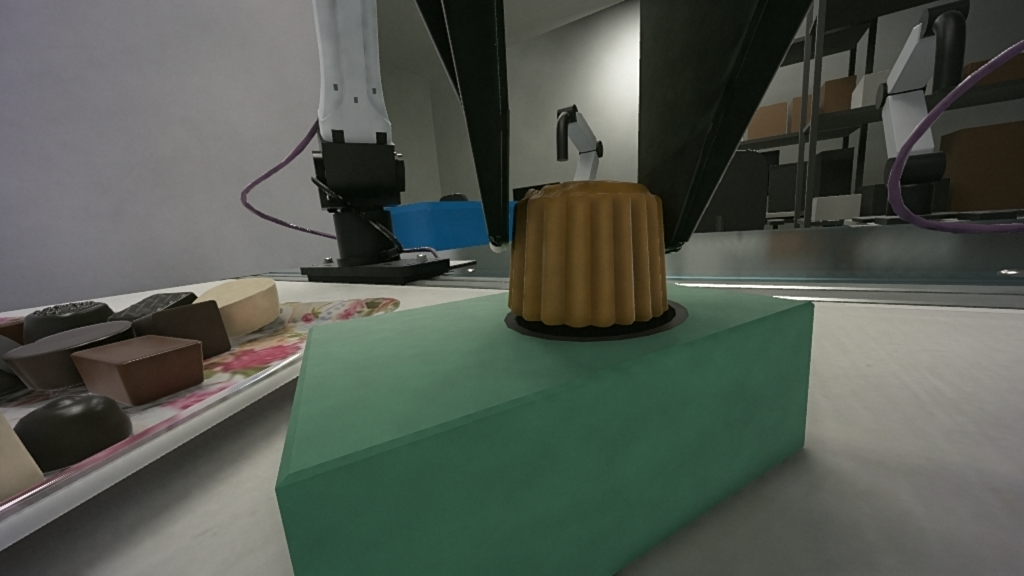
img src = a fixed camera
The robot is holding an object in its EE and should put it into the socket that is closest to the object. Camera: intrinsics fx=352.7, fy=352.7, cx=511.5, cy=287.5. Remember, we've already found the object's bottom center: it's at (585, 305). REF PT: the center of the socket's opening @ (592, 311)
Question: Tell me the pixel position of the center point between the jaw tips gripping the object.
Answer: (600, 243)

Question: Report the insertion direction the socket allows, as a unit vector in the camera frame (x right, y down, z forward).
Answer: [0.08, 0.98, 0.18]

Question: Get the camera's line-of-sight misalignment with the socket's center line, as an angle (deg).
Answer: 75

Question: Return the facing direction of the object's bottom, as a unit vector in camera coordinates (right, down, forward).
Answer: [0.03, 0.98, 0.18]

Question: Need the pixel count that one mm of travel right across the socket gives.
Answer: 5.3

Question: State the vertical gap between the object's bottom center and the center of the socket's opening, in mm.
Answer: 2

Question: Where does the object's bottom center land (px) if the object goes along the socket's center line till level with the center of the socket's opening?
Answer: (586, 314)

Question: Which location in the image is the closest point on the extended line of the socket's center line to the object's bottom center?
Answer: (592, 302)

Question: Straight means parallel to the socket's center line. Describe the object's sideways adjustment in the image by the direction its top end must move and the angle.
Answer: Left, 3°

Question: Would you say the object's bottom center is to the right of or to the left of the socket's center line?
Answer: left

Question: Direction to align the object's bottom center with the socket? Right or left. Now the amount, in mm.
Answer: 1 mm right

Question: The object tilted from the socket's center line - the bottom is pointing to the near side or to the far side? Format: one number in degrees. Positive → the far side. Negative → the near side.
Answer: -1
